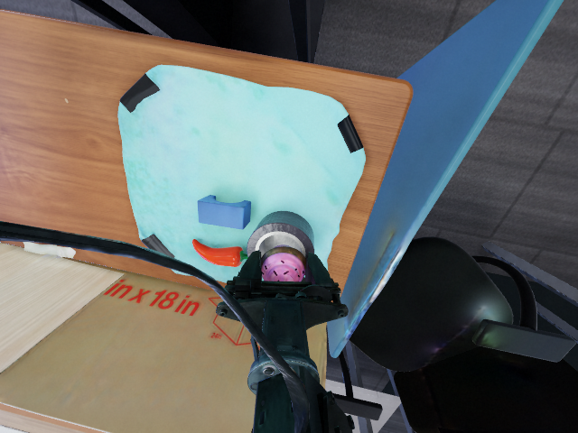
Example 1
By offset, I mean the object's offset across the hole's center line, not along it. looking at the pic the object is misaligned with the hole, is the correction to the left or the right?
to the left
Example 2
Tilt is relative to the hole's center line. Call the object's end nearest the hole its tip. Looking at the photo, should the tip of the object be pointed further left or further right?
It should be pointed further right.
